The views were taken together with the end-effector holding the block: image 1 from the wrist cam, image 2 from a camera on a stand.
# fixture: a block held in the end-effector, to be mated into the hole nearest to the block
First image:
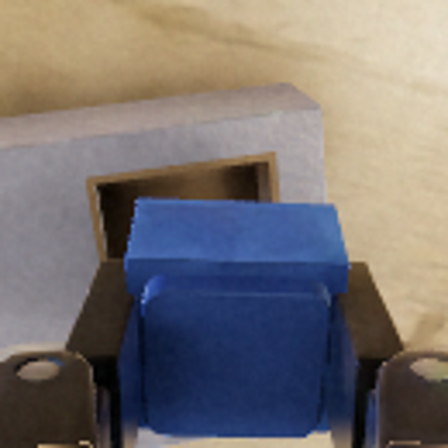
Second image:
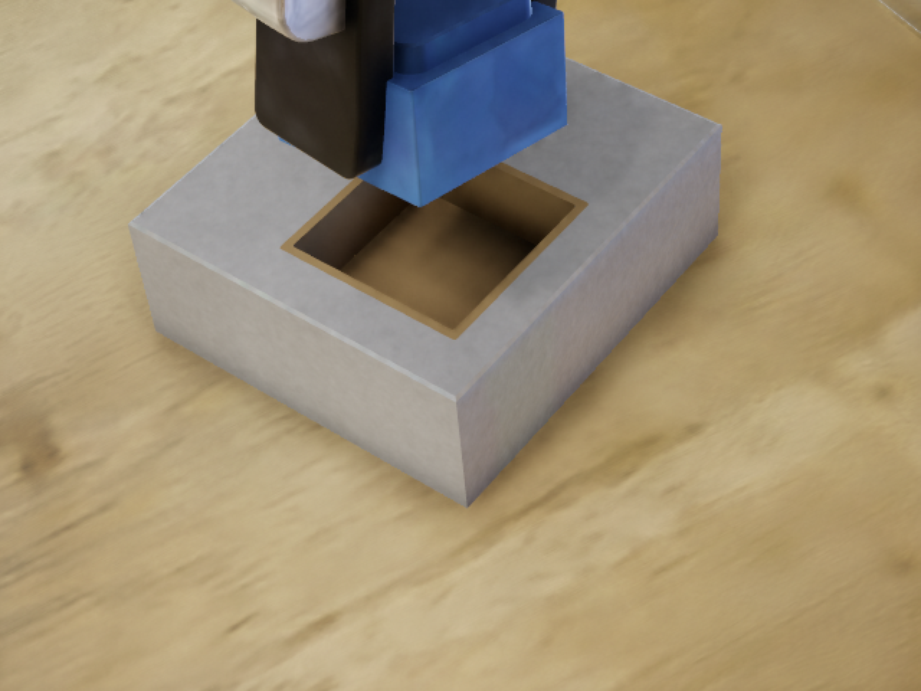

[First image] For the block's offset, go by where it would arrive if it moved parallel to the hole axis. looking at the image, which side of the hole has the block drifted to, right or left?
right
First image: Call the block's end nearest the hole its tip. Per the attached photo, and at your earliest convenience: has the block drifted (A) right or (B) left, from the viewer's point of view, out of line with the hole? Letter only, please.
A
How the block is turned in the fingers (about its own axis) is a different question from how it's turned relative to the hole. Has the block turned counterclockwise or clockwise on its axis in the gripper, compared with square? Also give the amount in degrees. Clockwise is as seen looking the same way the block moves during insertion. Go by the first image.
2° clockwise
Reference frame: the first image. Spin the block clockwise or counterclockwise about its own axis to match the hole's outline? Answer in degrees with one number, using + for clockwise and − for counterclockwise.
-7
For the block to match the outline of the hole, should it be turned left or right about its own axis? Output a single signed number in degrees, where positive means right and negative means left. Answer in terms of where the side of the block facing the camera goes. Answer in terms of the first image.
-7
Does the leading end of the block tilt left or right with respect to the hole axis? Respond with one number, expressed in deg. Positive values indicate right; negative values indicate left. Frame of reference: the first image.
12
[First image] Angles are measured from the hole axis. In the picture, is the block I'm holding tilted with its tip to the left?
No
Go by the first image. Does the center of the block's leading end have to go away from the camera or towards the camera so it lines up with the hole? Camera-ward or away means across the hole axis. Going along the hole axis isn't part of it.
away
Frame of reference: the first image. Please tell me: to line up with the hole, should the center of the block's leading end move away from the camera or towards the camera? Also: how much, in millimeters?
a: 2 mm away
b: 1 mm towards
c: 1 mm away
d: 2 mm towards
a
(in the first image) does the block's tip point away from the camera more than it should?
no
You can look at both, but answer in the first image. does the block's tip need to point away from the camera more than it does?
yes
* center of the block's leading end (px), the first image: (234, 285)
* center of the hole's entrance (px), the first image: (193, 253)
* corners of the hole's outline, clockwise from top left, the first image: (94, 184), (268, 160), (281, 315), (121, 342)
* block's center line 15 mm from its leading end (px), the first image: (234, 336)
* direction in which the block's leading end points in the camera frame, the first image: [-0.02, -0.53, 0.85]
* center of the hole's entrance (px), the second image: (434, 225)
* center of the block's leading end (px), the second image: (422, 132)
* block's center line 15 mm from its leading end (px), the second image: (415, 44)
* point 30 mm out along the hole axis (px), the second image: (419, 87)
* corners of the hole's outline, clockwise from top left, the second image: (292, 246), (417, 130), (576, 205), (453, 330)
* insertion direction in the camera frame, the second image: [0.07, 0.66, 0.74]
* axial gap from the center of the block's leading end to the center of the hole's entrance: 25 mm
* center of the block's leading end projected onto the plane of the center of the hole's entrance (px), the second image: (435, 248)
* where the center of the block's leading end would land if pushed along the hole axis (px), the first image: (211, 235)
